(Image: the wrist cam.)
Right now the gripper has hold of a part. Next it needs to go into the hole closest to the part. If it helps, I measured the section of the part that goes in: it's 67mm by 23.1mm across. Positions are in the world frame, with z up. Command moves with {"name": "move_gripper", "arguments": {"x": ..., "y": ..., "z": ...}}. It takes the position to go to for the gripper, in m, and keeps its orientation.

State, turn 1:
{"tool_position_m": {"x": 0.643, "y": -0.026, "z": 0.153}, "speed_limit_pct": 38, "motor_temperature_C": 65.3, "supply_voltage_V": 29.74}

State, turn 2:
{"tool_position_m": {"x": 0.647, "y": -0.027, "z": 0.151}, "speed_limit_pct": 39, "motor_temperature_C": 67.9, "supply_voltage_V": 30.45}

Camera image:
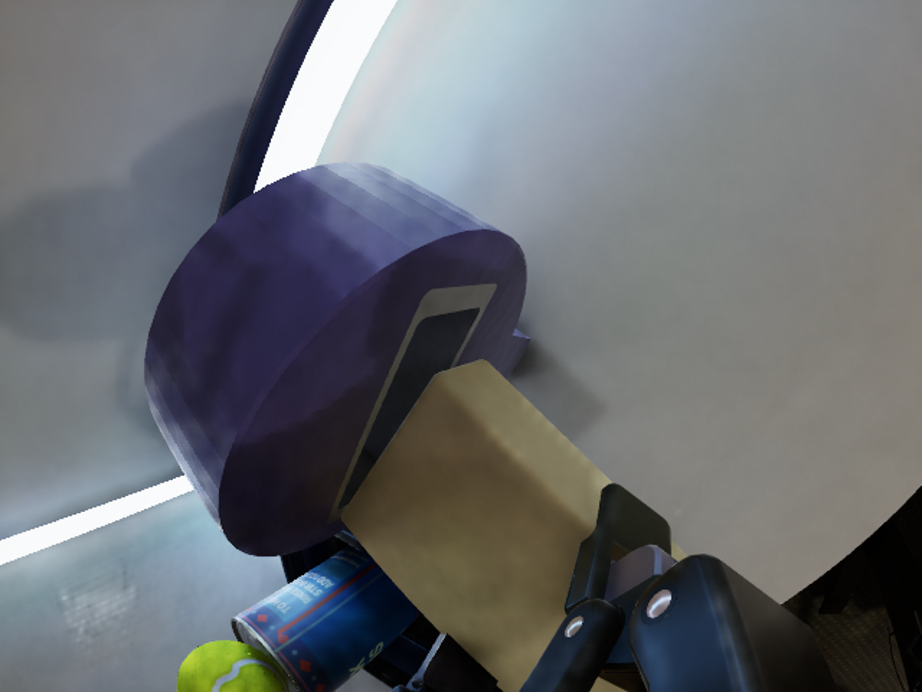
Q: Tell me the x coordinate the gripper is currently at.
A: 0.647

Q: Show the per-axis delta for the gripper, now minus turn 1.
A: {"x": 0.004, "y": -0.001, "z": -0.002}
